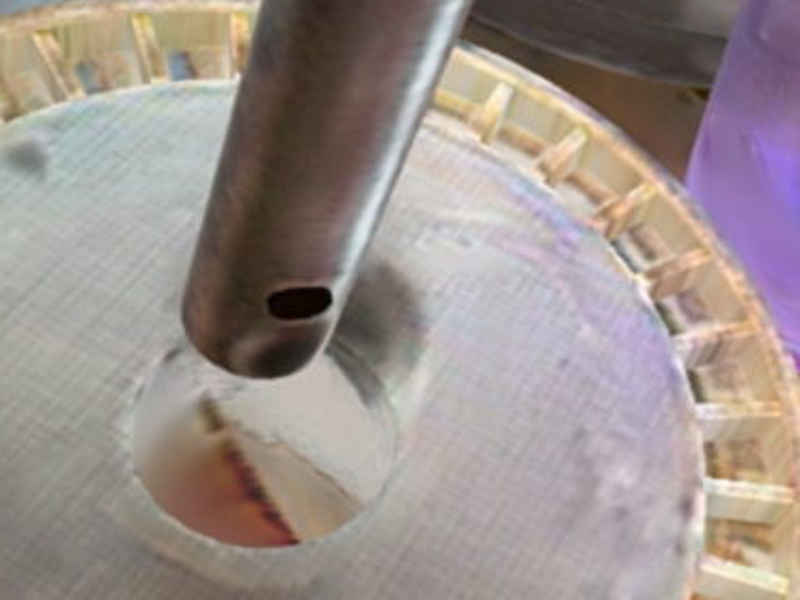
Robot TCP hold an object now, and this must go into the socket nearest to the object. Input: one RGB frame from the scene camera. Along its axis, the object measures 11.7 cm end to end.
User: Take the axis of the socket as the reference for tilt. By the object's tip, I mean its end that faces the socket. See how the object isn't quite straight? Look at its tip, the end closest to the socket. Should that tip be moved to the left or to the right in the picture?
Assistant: Right

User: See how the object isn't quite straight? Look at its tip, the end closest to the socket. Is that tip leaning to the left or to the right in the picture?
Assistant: Left

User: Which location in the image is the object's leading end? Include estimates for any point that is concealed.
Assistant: (257, 316)

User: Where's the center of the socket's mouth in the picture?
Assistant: (266, 430)

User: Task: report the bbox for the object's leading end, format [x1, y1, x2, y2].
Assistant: [179, 254, 331, 381]

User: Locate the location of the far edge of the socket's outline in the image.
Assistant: (277, 321)

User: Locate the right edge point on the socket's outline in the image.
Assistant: (397, 439)

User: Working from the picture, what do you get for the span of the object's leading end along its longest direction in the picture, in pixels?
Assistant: 154 px

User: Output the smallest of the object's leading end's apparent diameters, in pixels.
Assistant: 124 px

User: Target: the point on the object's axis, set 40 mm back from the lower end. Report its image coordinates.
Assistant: (350, 45)

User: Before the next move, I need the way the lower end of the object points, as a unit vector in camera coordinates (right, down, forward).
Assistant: [-0.41, 0.51, 0.76]

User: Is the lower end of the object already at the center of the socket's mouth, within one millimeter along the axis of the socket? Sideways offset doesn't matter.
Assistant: no

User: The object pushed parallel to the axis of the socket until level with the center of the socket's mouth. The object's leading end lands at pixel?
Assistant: (246, 427)

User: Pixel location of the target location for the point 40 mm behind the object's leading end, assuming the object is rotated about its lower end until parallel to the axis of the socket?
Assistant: (283, 28)

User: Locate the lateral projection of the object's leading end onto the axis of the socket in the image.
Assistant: (279, 319)

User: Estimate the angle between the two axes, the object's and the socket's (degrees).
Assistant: 7°
